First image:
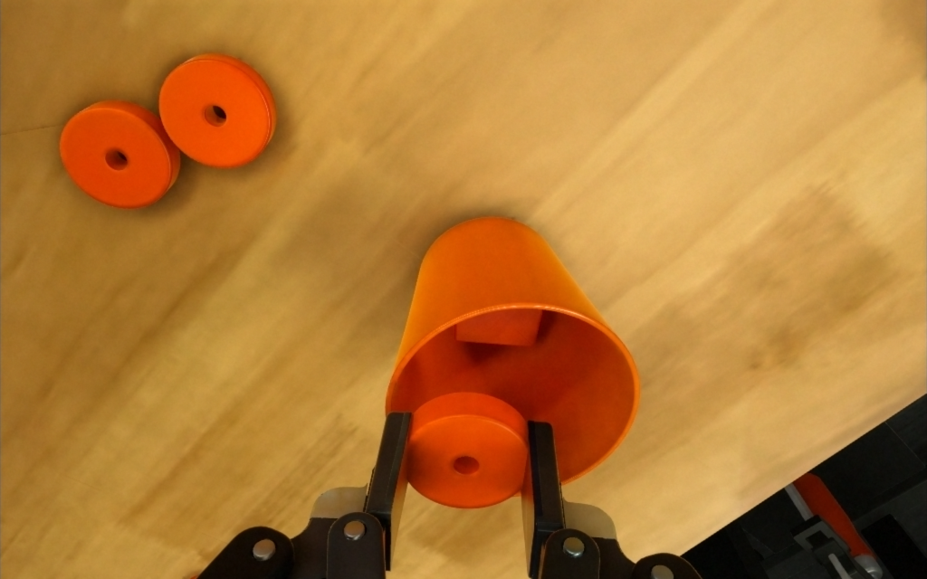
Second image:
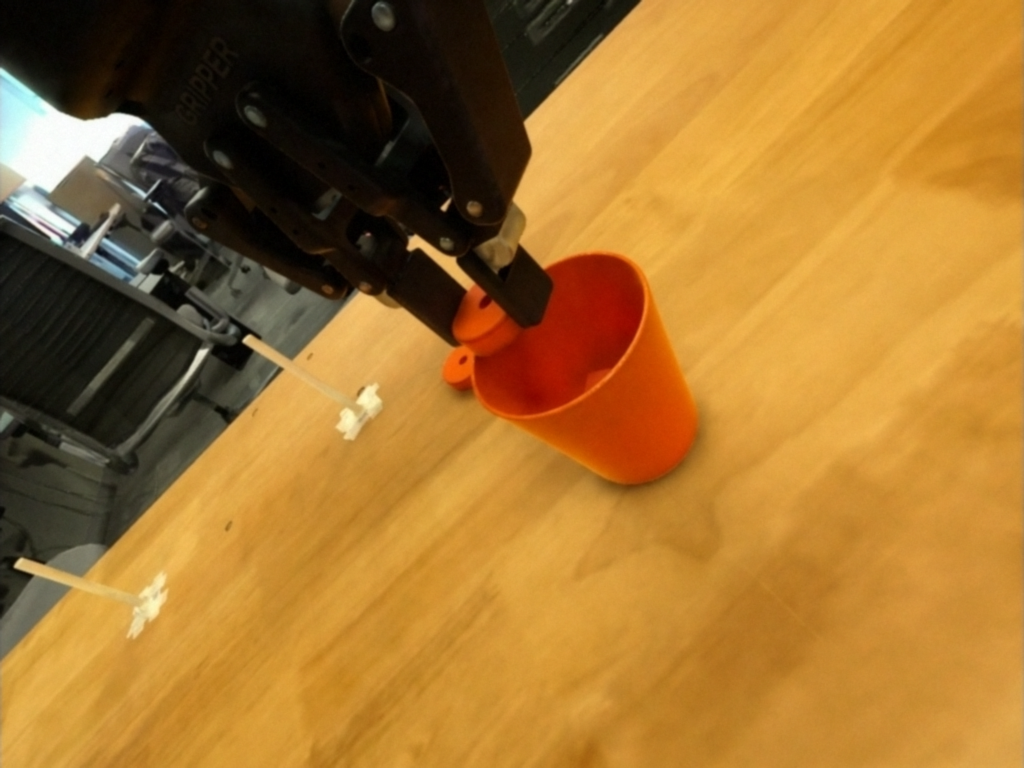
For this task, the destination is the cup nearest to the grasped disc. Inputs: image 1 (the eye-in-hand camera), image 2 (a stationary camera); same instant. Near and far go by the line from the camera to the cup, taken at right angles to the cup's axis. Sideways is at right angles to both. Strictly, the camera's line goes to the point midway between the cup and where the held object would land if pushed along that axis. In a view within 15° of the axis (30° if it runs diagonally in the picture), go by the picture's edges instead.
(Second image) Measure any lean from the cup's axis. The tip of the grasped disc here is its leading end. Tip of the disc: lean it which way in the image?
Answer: Left
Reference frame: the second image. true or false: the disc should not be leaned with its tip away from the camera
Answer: false
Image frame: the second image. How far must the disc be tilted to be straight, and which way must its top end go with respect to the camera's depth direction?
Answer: 4 degrees, top end toward the camera
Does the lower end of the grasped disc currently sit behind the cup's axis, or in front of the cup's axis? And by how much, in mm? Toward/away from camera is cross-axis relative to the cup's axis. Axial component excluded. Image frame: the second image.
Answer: Behind, 11.0 mm
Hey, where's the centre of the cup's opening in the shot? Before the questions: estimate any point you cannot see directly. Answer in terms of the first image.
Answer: (513, 410)
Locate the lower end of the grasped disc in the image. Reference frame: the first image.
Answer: (467, 439)
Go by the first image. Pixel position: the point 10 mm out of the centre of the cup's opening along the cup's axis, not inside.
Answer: (518, 434)
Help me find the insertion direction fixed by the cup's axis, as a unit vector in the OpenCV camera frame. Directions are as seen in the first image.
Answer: [-0.07, -0.52, 0.85]
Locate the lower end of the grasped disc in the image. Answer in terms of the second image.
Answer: (503, 316)
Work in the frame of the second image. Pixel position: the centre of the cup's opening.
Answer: (551, 329)
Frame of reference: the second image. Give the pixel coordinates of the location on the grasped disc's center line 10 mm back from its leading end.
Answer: (486, 301)
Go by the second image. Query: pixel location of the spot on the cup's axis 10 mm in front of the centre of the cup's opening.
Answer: (537, 313)
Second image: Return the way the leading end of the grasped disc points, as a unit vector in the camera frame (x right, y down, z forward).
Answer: [0.64, 0.51, 0.58]
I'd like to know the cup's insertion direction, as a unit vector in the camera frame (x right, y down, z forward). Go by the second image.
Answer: [0.57, 0.53, 0.64]
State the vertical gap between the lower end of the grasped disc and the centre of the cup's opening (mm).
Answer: 11.8 mm
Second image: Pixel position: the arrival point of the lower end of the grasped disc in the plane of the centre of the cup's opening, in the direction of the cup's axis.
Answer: (520, 334)
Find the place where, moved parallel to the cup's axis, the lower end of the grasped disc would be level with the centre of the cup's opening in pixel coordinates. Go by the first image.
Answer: (464, 411)
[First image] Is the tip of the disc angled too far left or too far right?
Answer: Too far right
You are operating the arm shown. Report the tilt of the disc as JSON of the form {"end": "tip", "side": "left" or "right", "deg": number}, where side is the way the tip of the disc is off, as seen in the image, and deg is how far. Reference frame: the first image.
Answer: {"end": "tip", "side": "right", "deg": 6}
